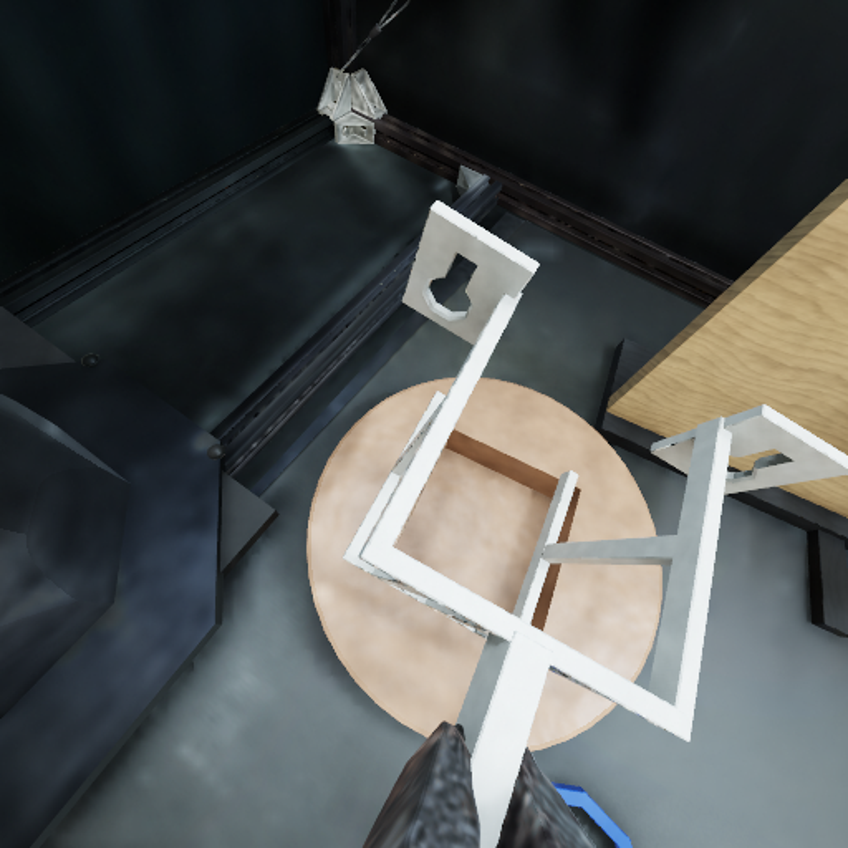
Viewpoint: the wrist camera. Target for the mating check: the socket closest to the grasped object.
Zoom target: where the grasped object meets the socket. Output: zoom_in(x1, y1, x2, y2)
zoom_in(250, 280, 750, 780)
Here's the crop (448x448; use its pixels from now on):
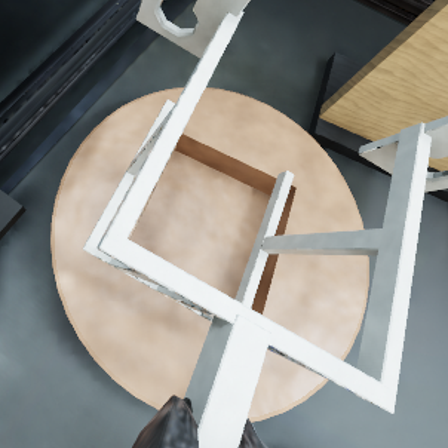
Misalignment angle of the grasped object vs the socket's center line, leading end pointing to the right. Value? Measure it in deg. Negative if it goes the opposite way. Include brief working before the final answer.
Leading end at (195, 209)
50 mm back along its center line: (254, 190)
If it were straight, that would be at (231, 169)
The difference has a component of 21.5 px to the right
At about 3.25 px/mm, that's 21.5 / 3.25 = 6.6 mm
Its tail end leans asin(6.6 / 50) = 8° that way, so its leading end points to the left
Answer: -8
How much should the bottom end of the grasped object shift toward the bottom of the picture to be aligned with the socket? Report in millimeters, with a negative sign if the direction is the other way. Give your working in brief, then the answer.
Leading end at (195, 209), socket at (215, 219)
Gap along the axis ≈ 34.1 mm
Pushed straight in, it lands at (180, 224)
Its miss has a component of 6.2 px toward the bottom of the picture
Scale that way ≈ 1.94 px/mm
Offset = 6.2 / 1.94 = 3.2 mm
Answer: -3.2
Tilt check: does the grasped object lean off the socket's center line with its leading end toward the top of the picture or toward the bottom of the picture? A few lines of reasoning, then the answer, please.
Leading end at (195, 209)
50 mm back along its center line: (254, 190)
If it were straight, that would be at (231, 169)
The difference has a component of 19.4 px toward the bottom of the picture
At about 3.26 px/mm, that's 19.4 / 3.26 = 6.0 mm
Its tail end leans asin(6.0 / 50) = 7° that way, so its leading end points toward the top of the picture
Answer: Up
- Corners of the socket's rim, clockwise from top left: (181, 133), (296, 187), (258, 329), (120, 256)
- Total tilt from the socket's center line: 10°
